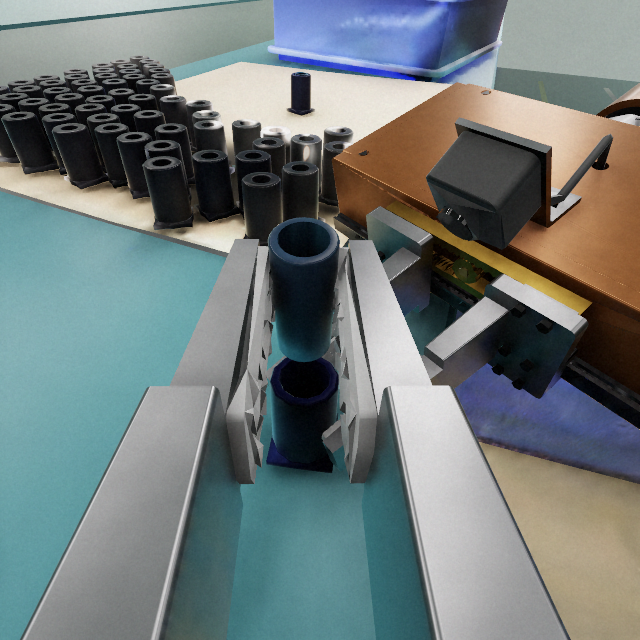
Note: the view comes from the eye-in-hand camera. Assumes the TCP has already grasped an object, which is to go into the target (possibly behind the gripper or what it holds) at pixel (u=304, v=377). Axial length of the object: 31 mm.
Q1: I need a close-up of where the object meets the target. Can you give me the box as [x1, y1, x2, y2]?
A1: [120, 150, 450, 480]
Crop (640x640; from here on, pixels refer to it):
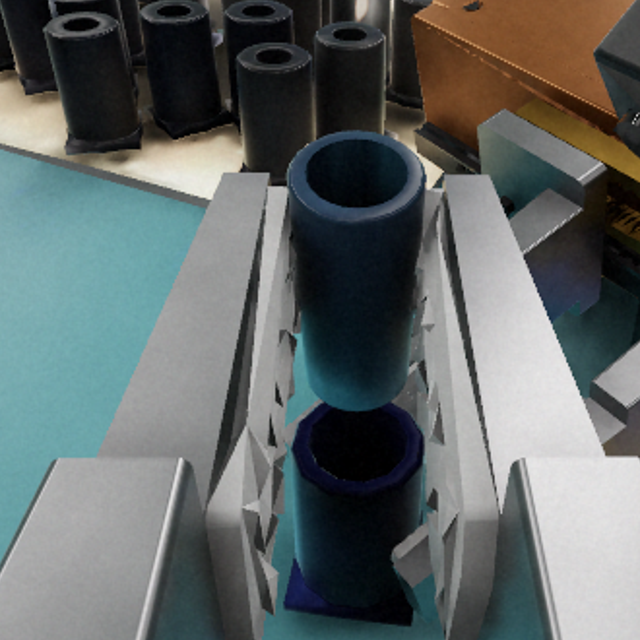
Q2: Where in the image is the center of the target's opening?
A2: (358, 440)
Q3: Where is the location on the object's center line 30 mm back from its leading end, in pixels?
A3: (356, 180)
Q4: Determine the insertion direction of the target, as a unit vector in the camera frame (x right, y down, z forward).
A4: [-0.04, 0.74, 0.67]
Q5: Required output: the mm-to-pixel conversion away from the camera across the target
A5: 5.5
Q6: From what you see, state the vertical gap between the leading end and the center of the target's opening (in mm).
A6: 18.3 mm
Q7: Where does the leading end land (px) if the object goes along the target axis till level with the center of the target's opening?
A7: (355, 463)
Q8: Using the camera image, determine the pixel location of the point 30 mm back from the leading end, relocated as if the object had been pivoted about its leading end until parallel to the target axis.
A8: (360, 145)
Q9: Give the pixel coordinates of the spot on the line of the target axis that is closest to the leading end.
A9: (360, 345)
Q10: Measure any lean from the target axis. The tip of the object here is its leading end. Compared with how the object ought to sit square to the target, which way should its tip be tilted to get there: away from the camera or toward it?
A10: Toward it
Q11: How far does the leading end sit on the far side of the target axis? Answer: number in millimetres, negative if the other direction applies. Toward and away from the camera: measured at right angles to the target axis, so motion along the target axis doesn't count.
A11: -4.1
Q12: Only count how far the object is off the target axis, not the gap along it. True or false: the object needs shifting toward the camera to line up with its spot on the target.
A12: False
